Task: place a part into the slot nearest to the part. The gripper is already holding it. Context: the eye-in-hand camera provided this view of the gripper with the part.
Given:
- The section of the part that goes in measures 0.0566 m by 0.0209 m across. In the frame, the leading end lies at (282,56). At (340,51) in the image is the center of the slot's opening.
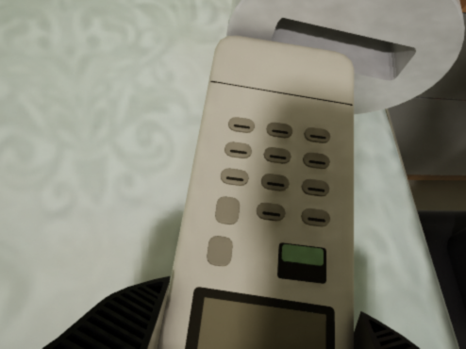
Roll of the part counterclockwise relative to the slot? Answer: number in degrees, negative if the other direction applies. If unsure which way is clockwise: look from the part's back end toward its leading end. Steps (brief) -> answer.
Across its leading end, its midline runs from (225,47) to (339,65)
Matched to the slot, that would run from (225,43) to (337,69)
So it's rolled about 6° counterclockwise
Final answer: 6

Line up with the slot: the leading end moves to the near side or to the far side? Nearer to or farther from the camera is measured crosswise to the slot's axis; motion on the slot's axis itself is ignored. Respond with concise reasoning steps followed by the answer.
Leading end at (282,56), slot at (340,51)
Gap along the axis ≈ 1.7 mm
Pushed straight in, it lands at (282,53)
Its miss has a component of 2.3 px to the far side
Scale that way ≈ 1.6 px/mm
Offset = 2.3 / 1.6 = 1.4 mm
Final answer: near side

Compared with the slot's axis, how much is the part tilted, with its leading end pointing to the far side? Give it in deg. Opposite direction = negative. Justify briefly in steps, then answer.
If it were straight, the part would be seen about 49° from end-on
It's seen about 50° from end-on
Its back end leans 50 - 49 = 1° to the far side, so its leading end points to the near side
Final answer: -1

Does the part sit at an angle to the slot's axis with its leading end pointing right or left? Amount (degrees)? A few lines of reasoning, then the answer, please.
Leading end at (282,56)
50 mm back along its center line: (273,160)
If it were straight, that would be at (275,159)
The difference has a component of 2.4 px left
At about 2.72 px/mm, that's 2.4 / 2.72 = 0.9 mm
Its back end leans asin(0.9 / 50) = 1° that way, so its leading end points right
Final answer: right, 1°
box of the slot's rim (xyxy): [265, 16, 419, 81]
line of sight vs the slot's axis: 48°
